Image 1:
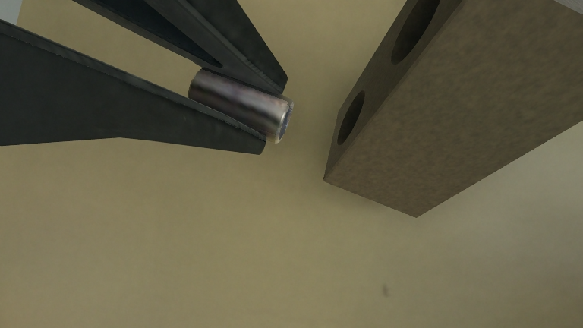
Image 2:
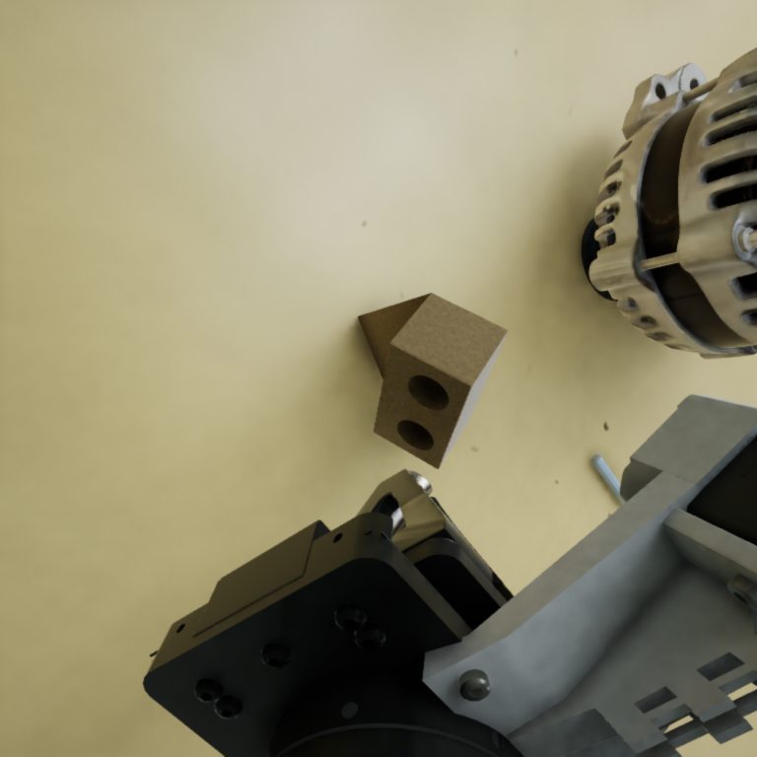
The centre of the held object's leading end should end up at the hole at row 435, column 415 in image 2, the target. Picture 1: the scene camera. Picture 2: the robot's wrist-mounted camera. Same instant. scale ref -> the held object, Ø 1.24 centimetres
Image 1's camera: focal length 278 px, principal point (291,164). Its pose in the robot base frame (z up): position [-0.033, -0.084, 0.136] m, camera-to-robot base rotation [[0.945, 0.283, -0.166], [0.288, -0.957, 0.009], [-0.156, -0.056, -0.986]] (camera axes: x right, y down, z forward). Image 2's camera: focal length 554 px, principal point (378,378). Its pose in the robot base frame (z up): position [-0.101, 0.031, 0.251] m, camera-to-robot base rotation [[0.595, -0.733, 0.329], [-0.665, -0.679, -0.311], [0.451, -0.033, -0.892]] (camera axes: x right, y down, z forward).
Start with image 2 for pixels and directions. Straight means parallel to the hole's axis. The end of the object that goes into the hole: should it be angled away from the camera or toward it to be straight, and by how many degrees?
Away from the camera, 8°
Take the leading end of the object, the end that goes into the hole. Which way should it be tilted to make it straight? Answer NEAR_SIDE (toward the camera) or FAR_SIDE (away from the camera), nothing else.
FAR_SIDE
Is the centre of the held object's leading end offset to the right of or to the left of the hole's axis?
Right
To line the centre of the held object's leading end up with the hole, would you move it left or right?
Left
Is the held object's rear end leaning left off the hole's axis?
Yes
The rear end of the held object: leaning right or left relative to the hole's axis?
Left
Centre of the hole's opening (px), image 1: (350,118)
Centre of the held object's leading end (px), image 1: (285,122)
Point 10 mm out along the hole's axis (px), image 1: (318,105)
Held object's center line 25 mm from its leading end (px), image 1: (199,89)
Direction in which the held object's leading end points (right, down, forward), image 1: [0.93, 0.37, -0.07]
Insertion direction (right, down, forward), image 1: [0.93, 0.37, 0.09]
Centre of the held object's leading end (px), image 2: (419,480)
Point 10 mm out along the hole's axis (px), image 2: (403,452)
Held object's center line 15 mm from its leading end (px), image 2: (397,510)
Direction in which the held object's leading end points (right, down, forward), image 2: [0.60, -0.67, 0.44]
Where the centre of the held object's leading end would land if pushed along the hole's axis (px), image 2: (440,449)
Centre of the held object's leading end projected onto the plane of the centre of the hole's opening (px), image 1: (345,146)
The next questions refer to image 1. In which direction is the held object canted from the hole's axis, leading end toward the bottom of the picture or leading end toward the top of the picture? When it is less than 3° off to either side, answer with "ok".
ok
